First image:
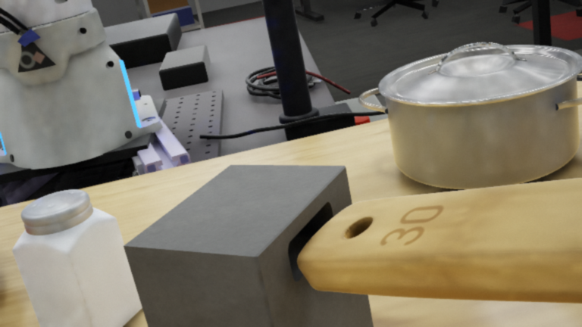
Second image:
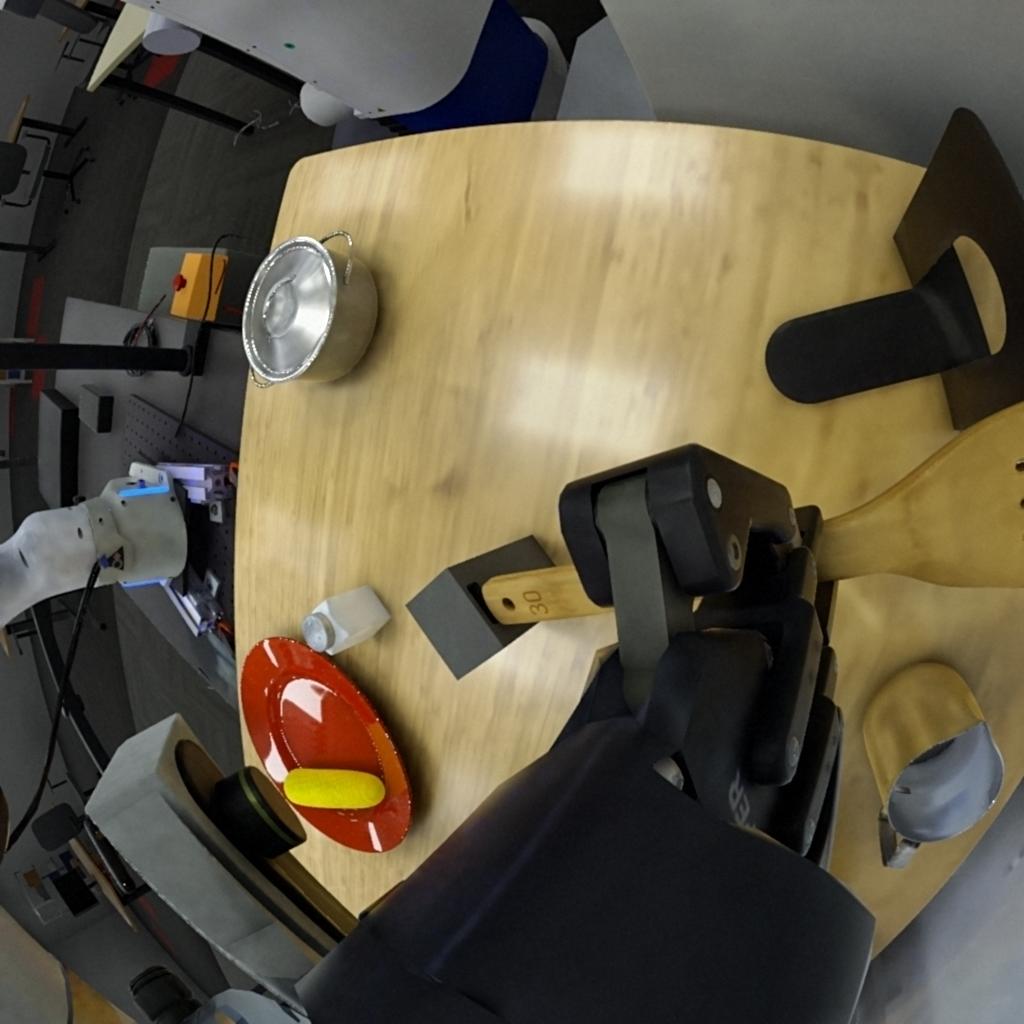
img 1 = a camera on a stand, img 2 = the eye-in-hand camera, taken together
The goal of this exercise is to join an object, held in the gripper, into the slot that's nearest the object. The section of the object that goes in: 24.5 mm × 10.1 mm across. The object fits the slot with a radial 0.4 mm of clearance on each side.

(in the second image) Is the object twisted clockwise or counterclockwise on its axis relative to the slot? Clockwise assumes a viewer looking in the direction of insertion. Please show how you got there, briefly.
Across its leading end, its midline runs from x=484, y=589 to x=498, y=614
Matched to the slot, that would run from x=486, y=587 to x=496, y=615
So it's rolled about 11° counterclockwise
=> Counterclockwise
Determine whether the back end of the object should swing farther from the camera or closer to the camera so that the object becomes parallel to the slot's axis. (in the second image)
Farther
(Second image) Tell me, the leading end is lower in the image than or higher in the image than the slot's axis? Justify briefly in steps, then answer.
Leading end at x=491, y=601, slot at x=484, y=602
Gap along the axis ≈ 3.8 mm
Pushed straight in, it lands at x=486, y=605
Its miss has a component of 3.5 px down in the image
Scale that way ≈ 1.92 px/mm
Offset = 3.5 / 1.92 = 1.8 mm
=> Lower
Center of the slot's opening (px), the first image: x=313, y=240
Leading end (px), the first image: x=323, y=245
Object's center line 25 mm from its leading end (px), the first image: x=392, y=245
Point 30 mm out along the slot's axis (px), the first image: x=428, y=247
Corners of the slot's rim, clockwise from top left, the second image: x=465, y=585, x=475, y=580, x=503, y=619, x=493, y=625
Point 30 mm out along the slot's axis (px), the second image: x=523, y=571
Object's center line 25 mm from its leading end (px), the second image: x=525, y=597
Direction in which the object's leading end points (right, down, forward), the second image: [-0.69, 0.21, 0.69]
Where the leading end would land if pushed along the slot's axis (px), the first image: x=310, y=244
